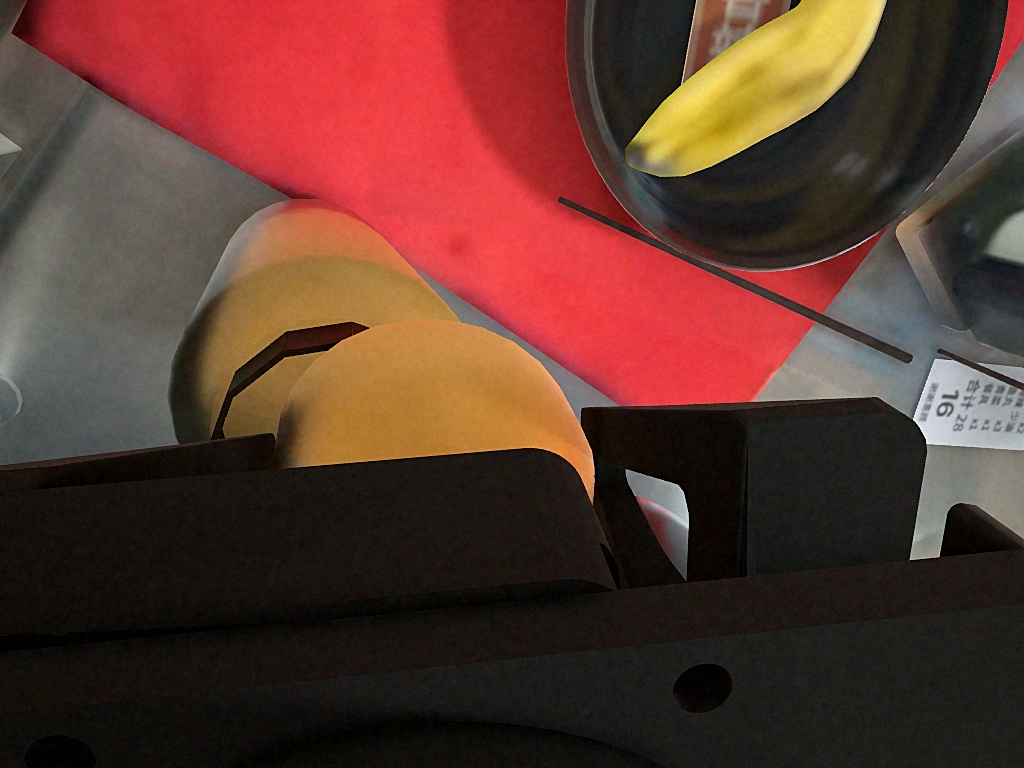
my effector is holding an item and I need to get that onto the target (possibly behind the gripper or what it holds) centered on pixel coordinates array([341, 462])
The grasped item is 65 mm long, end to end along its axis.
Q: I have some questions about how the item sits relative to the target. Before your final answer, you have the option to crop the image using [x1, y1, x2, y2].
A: [190, 158, 800, 768]
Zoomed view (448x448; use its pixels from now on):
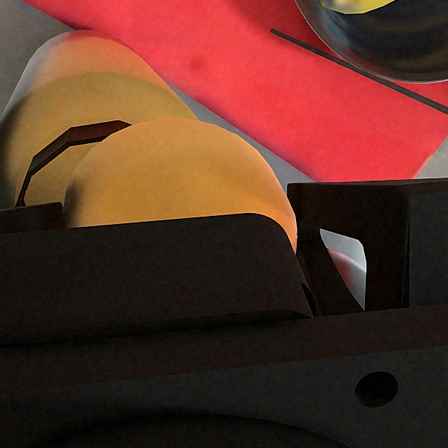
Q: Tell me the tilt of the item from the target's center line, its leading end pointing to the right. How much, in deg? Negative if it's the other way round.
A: 5
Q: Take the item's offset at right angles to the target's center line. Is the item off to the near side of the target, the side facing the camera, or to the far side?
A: near
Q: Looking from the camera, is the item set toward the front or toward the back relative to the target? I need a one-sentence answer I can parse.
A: It is set toward the front.
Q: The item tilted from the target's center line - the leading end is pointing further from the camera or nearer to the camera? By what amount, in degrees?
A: 8° nearer
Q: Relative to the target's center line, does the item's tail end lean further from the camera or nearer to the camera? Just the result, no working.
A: Further
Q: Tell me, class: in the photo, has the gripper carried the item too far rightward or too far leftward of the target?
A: It has carried it too far rightward.
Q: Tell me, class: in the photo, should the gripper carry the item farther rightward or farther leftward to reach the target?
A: It should carry it farther leftward.
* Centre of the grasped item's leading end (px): (176, 217)
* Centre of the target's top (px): (111, 223)
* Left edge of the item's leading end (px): (64, 227)
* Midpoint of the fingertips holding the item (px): (178, 214)
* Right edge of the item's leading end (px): (284, 208)
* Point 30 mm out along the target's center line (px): (111, 277)
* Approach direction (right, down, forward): [-0.21, -0.34, 0.91]
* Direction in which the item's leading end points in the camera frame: [-0.13, -0.47, 0.87]
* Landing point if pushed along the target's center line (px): (172, 202)
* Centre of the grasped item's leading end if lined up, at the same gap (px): (111, 240)
